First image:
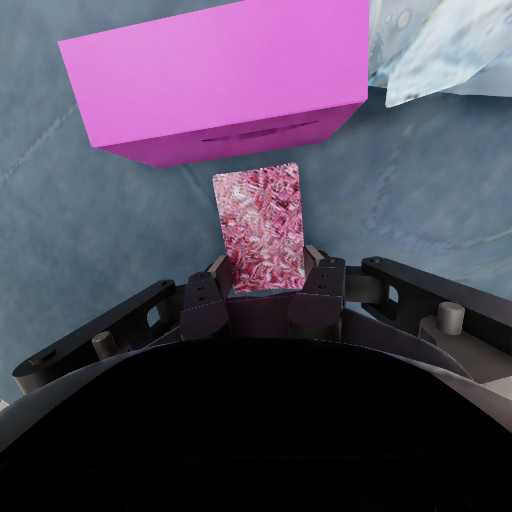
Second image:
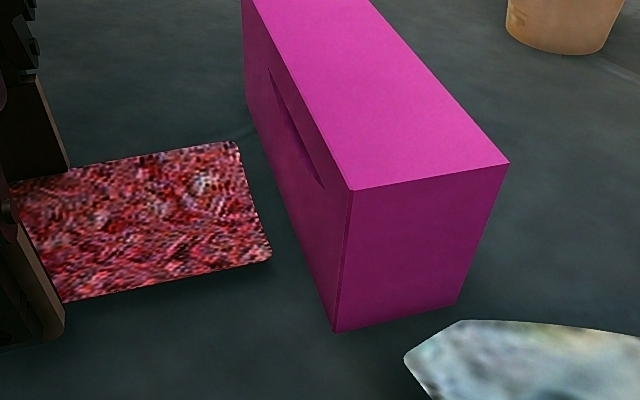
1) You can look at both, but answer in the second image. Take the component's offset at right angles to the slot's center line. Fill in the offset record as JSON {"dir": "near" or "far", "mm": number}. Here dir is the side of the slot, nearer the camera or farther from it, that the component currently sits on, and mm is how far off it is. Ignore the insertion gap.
{"dir": "far", "mm": 21.5}
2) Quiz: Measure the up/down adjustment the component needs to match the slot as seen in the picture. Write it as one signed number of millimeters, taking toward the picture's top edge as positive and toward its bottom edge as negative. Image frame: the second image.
+17.8 mm
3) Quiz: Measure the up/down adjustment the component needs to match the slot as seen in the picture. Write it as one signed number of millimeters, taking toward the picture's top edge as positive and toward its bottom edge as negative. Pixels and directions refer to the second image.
+17.8 mm
